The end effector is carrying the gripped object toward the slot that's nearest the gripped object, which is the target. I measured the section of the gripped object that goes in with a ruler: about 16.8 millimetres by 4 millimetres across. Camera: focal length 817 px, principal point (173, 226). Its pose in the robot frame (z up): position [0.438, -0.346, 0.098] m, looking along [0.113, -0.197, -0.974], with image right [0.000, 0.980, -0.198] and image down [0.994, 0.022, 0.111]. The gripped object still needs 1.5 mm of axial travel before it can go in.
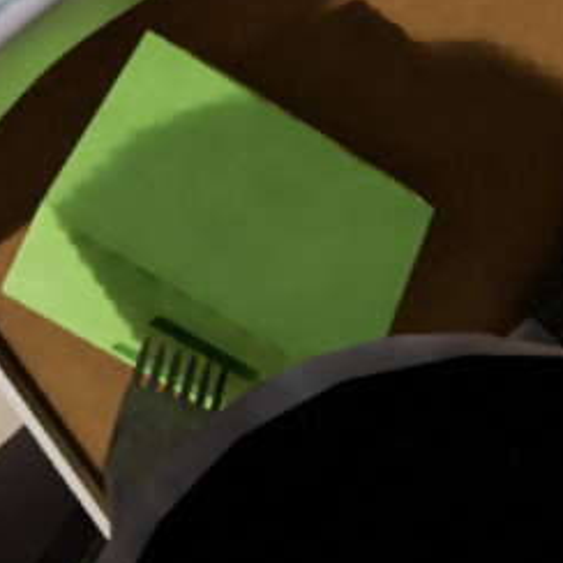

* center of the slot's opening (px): (206, 349)
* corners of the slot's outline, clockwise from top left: (146, 323), (159, 314), (267, 377), (249, 382)
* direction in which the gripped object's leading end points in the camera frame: [0.25, -0.90, 0.36]
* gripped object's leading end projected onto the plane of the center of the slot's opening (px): (191, 343)
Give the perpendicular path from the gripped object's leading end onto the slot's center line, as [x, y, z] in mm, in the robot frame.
[0.8, 2.6, 0.3]
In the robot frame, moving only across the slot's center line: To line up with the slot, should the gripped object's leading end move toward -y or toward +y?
+y
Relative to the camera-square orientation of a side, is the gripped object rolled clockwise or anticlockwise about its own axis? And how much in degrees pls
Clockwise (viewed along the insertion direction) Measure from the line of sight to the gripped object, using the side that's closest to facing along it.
clockwise, 21°
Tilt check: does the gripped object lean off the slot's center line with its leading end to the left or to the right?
left
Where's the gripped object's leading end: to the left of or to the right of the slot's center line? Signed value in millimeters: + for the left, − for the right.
+2.7
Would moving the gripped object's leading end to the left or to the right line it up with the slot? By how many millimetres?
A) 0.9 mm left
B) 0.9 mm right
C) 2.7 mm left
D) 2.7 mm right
D
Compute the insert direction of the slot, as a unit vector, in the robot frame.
[-0.76, 0.33, -0.56]
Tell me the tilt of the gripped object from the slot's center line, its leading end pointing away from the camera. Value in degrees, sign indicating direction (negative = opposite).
-3
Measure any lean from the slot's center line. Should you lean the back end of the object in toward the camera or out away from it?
toward
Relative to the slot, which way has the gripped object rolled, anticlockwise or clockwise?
clockwise
